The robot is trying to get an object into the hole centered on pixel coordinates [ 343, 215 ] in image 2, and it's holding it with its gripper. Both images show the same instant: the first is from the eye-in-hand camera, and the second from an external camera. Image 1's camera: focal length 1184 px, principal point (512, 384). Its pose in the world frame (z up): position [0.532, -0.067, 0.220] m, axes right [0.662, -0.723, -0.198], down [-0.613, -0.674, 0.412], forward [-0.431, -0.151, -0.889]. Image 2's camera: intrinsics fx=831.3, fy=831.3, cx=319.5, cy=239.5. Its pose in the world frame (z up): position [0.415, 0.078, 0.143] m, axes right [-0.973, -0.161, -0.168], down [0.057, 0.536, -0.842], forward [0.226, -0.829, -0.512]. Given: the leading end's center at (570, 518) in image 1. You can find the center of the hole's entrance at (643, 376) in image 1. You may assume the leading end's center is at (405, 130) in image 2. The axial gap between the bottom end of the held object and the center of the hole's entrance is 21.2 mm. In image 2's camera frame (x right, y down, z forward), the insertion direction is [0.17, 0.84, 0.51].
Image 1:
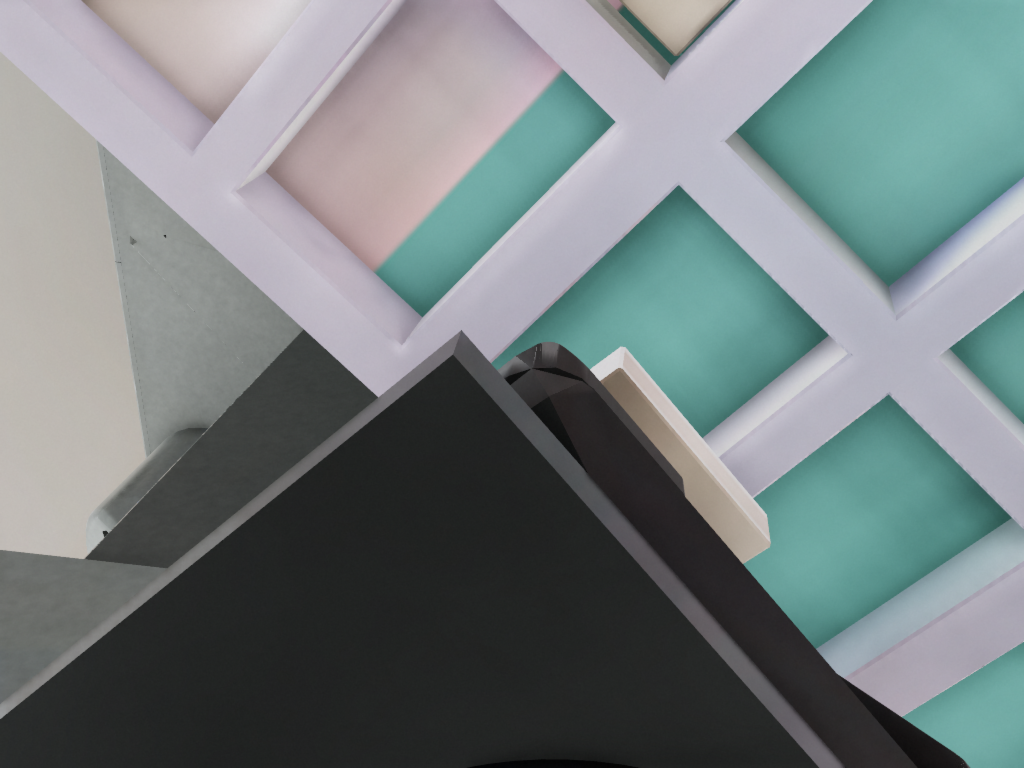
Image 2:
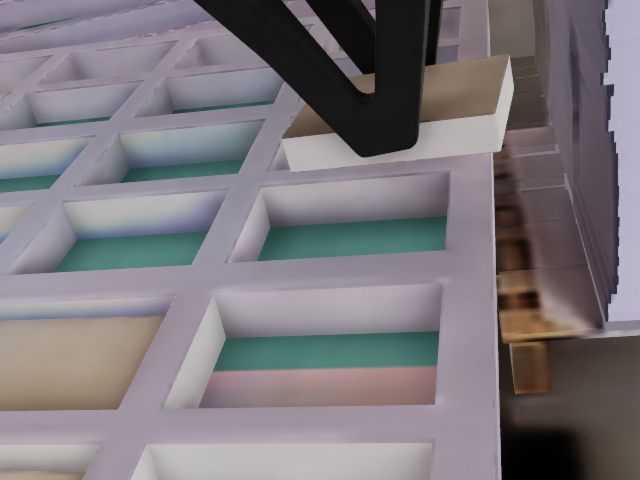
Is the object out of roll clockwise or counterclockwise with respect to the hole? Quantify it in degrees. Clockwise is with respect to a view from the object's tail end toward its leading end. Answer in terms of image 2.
6° clockwise
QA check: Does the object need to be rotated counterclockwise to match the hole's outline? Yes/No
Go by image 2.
Yes
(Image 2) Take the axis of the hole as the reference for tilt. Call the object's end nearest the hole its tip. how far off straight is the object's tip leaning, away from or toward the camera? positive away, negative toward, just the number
-2°
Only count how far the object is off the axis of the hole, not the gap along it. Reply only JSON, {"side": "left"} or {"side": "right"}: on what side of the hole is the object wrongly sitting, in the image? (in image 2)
{"side": "right"}
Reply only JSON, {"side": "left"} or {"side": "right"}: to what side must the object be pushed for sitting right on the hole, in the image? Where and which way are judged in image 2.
{"side": "left"}
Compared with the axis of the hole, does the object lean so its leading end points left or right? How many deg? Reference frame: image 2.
4° right
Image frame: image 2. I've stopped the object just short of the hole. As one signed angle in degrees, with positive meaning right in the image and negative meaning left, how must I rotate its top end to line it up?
4°
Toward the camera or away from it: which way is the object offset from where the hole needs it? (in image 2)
Away
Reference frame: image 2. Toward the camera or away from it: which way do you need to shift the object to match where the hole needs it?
Toward
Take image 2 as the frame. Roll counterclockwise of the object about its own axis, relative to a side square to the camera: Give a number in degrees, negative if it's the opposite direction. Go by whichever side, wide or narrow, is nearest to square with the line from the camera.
-16
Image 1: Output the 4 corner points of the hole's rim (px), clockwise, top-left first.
(454, 396), (678, 183), (850, 354), (613, 542)
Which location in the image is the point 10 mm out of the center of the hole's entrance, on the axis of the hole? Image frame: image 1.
(637, 400)
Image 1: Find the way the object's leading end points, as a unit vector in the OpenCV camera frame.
[0.13, -0.37, 0.92]
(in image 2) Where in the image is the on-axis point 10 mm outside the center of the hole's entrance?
(337, 182)
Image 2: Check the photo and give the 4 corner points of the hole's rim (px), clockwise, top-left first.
(260, 186), (450, 172), (445, 250), (225, 262)
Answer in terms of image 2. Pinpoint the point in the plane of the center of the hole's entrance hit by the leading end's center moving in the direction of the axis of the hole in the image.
(414, 201)
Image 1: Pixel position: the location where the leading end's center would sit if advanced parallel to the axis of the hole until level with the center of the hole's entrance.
(588, 458)
